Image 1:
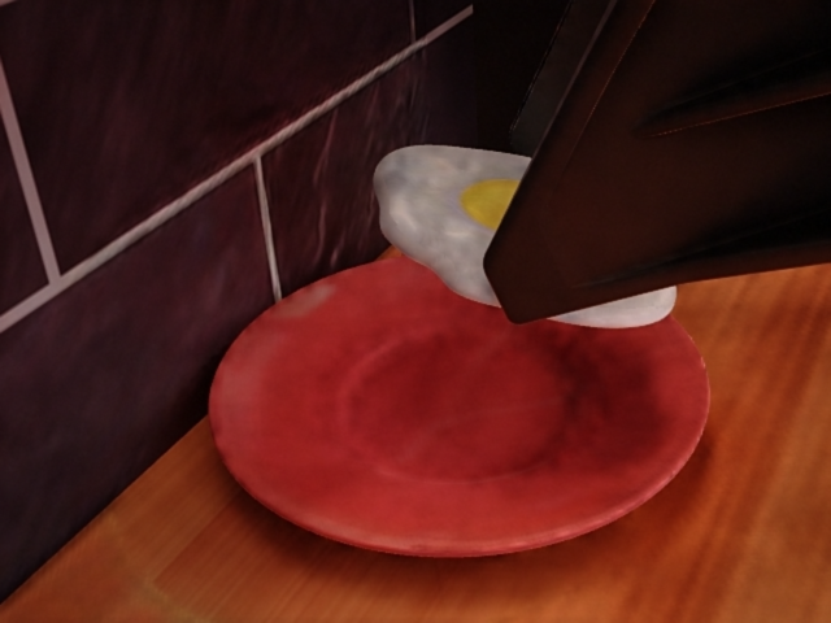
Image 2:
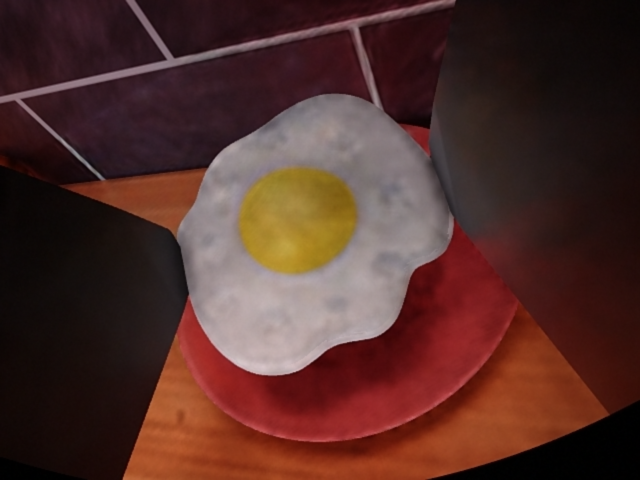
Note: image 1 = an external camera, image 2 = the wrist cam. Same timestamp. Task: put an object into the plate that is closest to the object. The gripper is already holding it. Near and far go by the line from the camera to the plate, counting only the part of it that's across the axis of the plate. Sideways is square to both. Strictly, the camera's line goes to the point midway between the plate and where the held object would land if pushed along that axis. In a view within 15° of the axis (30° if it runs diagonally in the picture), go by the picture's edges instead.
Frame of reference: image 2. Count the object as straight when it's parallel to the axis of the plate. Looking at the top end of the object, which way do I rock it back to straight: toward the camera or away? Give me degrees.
Away from the camera, 17°
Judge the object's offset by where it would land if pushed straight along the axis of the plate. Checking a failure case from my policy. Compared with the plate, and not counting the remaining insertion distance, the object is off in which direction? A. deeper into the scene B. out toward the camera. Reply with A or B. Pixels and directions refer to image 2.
B
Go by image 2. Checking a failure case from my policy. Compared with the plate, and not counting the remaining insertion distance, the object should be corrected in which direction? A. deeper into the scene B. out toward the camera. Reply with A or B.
A
